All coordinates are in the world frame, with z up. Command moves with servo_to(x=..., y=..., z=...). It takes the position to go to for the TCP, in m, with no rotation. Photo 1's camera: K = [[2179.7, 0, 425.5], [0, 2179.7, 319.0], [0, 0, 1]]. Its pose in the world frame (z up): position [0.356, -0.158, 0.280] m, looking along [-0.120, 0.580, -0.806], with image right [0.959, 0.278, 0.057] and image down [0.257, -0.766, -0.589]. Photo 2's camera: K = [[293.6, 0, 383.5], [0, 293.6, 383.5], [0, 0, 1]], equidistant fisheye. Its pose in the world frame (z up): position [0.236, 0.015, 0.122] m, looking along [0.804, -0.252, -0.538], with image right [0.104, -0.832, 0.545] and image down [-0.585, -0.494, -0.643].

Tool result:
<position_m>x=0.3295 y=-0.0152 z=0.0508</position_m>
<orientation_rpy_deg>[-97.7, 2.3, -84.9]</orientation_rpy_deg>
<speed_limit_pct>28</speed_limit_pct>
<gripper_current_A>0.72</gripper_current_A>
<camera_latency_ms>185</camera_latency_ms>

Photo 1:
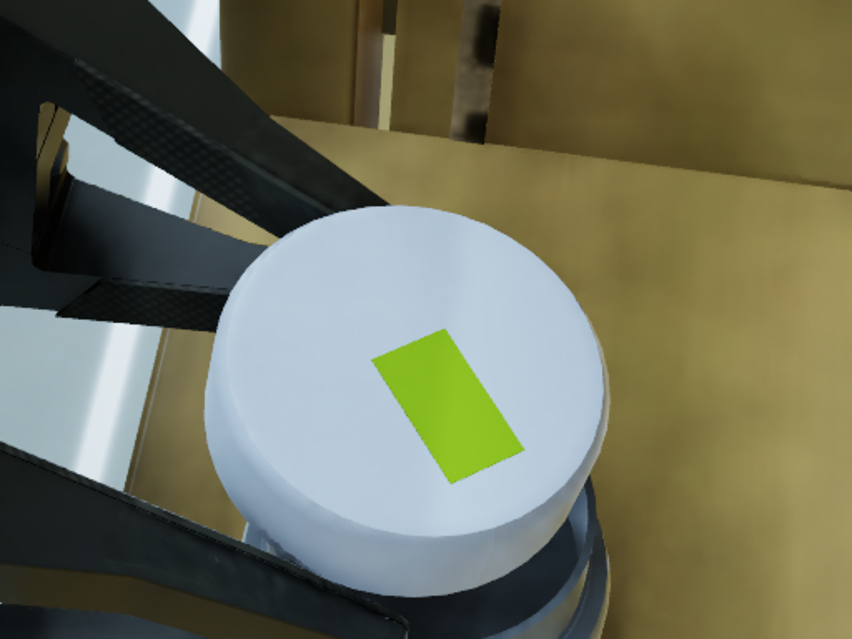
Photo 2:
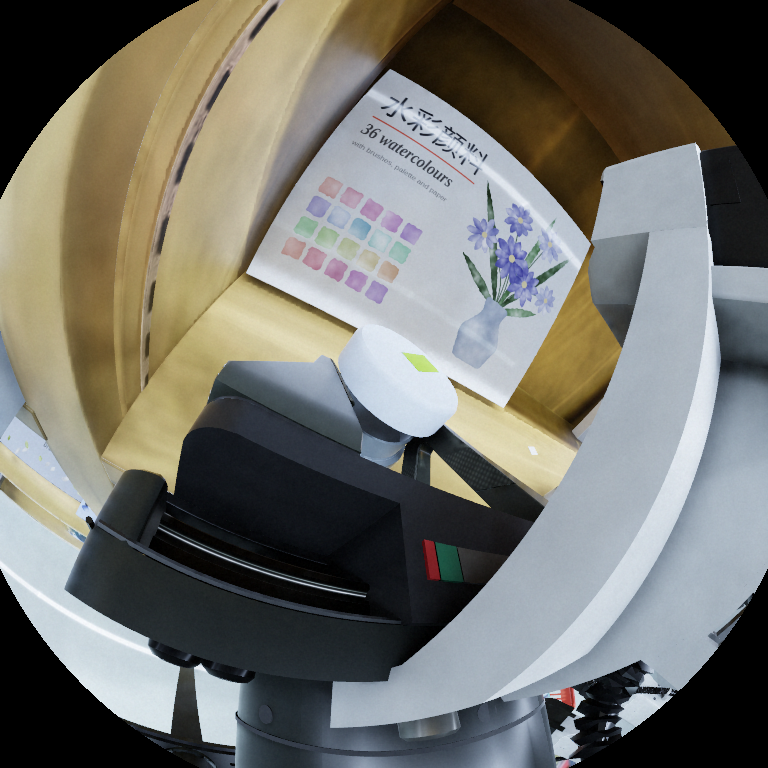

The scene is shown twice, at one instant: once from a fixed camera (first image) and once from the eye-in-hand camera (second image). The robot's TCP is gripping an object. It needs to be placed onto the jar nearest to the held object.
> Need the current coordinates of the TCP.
x=0.3295 y=-0.0152 z=0.0508
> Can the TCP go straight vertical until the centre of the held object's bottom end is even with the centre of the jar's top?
servo_to(x=0.3295, y=-0.0152, z=0.0383)
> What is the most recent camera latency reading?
185 ms
